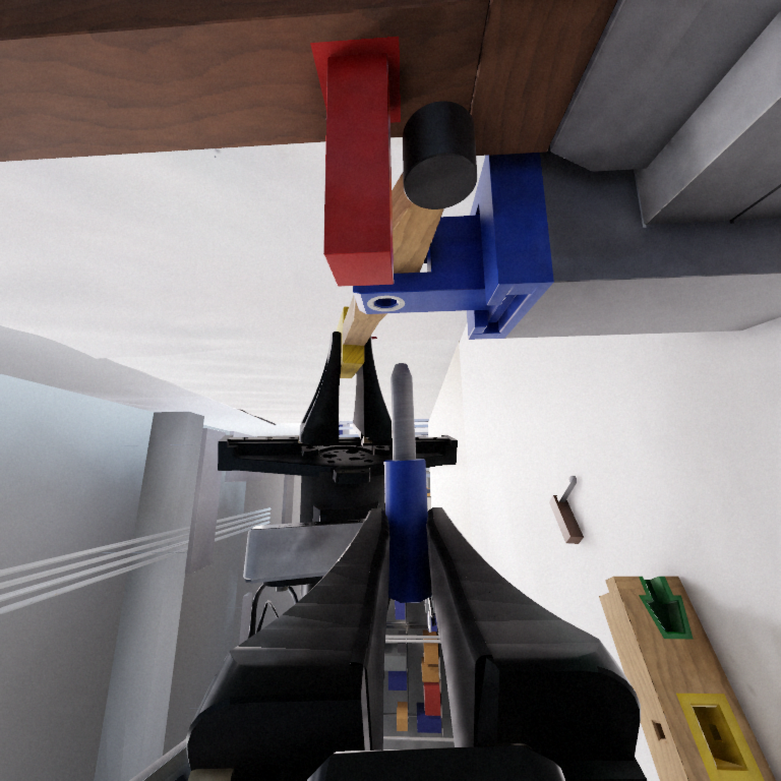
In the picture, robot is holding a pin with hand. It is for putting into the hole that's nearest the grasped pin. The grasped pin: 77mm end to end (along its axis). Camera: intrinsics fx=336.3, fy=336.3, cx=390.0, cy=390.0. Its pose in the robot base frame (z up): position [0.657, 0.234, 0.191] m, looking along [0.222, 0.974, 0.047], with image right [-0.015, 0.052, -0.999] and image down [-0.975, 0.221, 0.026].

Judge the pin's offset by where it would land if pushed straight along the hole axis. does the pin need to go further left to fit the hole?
yes
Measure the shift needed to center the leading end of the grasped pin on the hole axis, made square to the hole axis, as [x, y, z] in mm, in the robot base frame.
[0.3, 6.3, 5.1]
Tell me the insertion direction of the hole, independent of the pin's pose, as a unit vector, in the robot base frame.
[1.00, -0.06, 0.01]
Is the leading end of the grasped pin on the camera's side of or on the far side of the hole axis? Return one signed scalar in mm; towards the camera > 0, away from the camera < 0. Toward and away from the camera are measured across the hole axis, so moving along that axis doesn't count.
+6.4
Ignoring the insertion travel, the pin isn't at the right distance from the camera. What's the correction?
Move it farther from the camera.
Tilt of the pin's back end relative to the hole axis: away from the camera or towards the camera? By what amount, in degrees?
0°
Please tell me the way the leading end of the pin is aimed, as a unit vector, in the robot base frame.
[1.00, -0.05, 0.01]
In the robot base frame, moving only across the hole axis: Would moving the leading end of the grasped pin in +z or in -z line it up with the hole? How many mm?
+z, 5.1 mm
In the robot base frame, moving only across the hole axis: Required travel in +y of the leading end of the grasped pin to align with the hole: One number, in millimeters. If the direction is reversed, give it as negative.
+6.3
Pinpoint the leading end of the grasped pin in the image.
(400, 364)
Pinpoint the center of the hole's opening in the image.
(386, 303)
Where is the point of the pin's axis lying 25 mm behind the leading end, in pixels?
(403, 433)
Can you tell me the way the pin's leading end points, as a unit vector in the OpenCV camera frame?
[-0.03, -0.98, 0.17]
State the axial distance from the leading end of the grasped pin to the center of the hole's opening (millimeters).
26.5 mm
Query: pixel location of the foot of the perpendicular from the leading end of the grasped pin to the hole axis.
(387, 368)
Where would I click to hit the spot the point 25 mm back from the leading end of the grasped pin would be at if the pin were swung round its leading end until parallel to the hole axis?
(403, 433)
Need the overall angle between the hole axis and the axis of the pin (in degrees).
0°
